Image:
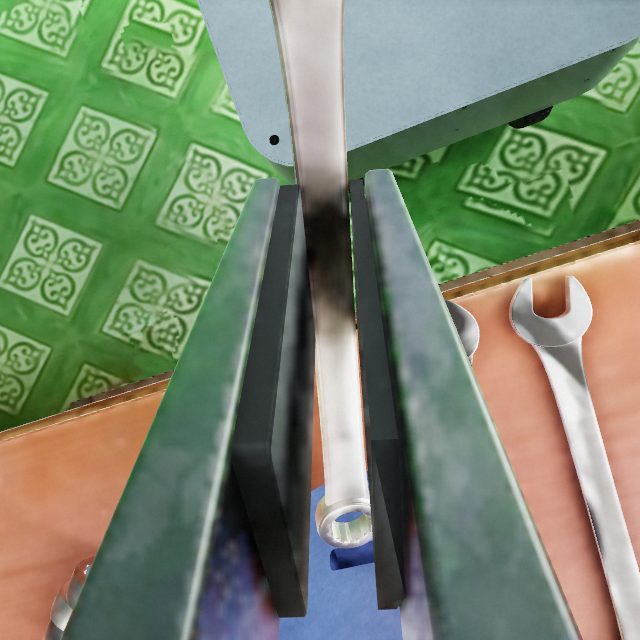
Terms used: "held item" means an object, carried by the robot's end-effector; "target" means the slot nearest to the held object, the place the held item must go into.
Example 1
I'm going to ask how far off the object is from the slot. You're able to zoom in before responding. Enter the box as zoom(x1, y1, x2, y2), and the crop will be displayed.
zoom(150, 300, 490, 640)
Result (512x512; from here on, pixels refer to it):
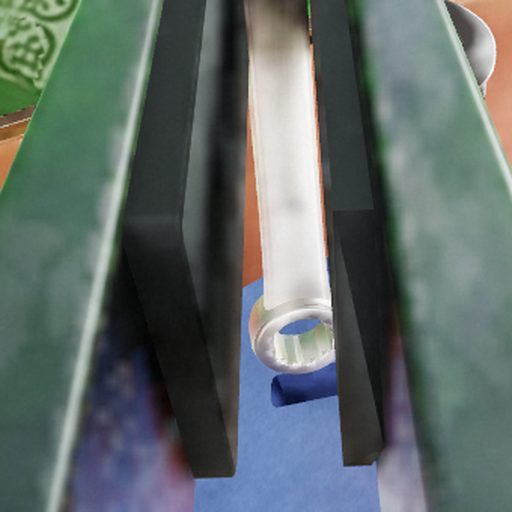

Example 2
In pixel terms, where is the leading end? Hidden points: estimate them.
[302, 361]

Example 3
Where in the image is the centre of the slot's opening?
[316, 382]

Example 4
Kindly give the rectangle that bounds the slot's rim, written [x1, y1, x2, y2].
[270, 356, 365, 409]

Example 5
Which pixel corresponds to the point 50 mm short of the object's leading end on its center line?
[278, 88]

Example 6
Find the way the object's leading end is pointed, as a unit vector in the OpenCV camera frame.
[0.09, 0.88, 0.47]

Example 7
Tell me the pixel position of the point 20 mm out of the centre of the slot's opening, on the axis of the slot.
[280, 291]

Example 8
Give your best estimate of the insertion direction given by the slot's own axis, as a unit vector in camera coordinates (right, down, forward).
[0.31, 0.87, 0.37]

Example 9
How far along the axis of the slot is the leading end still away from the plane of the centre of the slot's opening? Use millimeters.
9.3 mm

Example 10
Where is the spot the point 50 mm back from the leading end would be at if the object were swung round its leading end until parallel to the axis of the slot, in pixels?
[192, 86]

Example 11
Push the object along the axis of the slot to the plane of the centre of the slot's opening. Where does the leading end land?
[319, 402]

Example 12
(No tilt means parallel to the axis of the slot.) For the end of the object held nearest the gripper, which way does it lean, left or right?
right

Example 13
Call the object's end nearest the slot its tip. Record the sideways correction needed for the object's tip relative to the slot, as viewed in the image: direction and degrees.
Right, 11°

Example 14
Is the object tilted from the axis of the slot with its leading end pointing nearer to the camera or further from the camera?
Further

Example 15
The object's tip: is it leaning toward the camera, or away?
away

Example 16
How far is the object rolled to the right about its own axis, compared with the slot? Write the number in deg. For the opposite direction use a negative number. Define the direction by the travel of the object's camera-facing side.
+9

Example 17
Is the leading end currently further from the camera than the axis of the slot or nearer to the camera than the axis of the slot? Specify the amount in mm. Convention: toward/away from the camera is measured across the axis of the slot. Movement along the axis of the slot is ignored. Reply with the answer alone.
Nearer, 3.9 mm

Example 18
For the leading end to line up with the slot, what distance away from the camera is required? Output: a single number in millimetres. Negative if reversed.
+3.9
